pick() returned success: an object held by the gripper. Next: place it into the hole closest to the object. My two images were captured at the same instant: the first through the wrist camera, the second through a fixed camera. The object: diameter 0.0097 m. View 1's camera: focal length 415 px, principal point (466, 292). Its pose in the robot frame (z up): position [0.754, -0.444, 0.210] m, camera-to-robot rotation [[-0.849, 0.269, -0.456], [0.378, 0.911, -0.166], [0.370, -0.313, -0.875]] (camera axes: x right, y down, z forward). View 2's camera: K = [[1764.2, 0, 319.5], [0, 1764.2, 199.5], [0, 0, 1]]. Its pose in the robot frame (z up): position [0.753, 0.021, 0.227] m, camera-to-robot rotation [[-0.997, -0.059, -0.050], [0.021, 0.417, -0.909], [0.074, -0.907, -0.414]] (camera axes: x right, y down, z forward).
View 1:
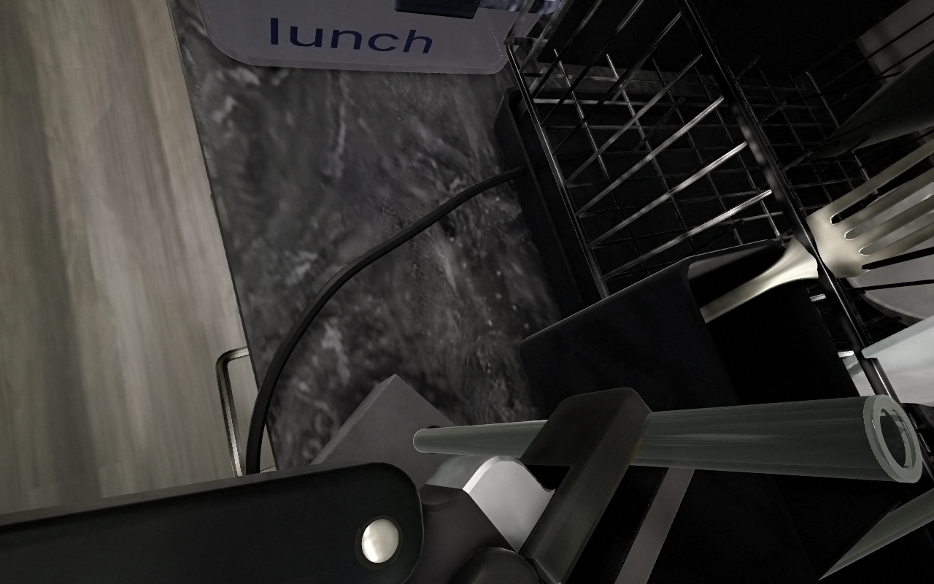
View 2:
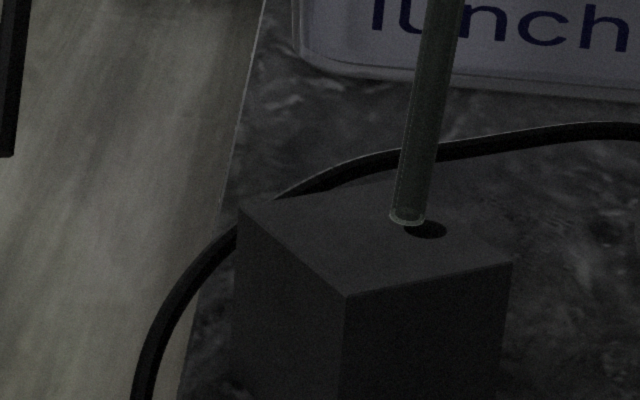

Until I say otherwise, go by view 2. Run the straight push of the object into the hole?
Not yet. Tilt the object's tail end 4° left, pivoting on its leading end. Shift the object 6 mm right and 1 mm closer to the camera. Then push it straight in.
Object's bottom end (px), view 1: (423, 440)
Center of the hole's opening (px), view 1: (434, 439)
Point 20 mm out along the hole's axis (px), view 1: (448, 439)
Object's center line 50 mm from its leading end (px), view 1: (474, 440)
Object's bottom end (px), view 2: (406, 217)
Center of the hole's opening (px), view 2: (425, 229)
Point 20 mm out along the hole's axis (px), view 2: (432, 163)
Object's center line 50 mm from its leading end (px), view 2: (437, 51)
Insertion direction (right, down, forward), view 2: [-0.07, 0.91, 0.41]
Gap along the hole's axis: 2 mm
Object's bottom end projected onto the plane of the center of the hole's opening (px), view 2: (405, 225)
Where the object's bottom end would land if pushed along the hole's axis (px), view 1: (422, 440)
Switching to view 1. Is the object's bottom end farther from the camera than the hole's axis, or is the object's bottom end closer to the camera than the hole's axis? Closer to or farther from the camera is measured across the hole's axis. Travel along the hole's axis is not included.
Closer
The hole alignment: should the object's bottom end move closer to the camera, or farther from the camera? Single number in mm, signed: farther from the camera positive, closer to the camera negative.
6
